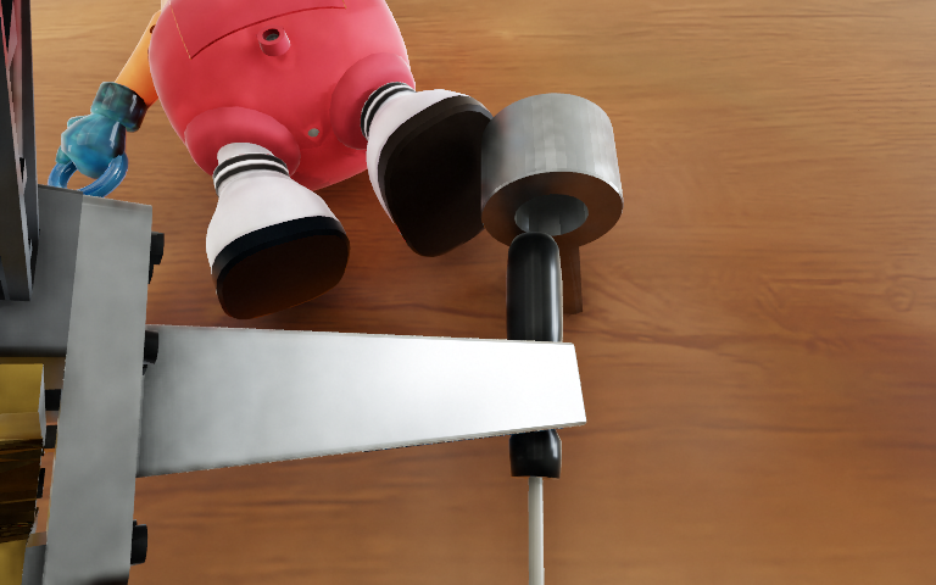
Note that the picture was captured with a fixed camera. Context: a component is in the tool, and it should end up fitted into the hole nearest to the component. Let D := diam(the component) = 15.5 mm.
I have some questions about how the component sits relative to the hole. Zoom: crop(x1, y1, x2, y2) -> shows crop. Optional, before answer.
crop(430, 170, 650, 390)
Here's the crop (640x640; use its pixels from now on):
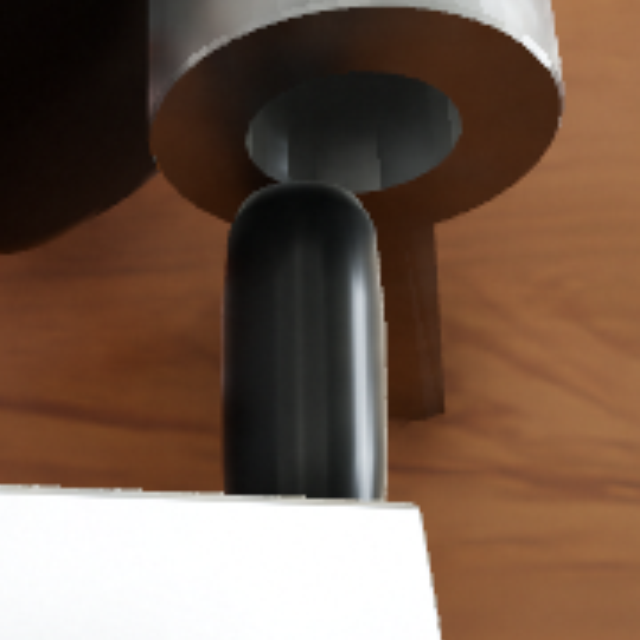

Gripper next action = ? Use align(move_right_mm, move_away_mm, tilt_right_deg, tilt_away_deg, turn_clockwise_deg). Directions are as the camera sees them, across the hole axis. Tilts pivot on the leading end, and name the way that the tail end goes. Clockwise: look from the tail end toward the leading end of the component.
align(5.4, -8.6, 2, -2, 0)
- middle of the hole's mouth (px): x=352, y=136
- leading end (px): x=300, y=200
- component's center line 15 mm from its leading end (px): x=302, y=335
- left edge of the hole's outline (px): x=245, y=145
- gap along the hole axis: 1.2 mm
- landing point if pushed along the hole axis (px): x=300, y=190
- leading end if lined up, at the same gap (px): x=353, y=147
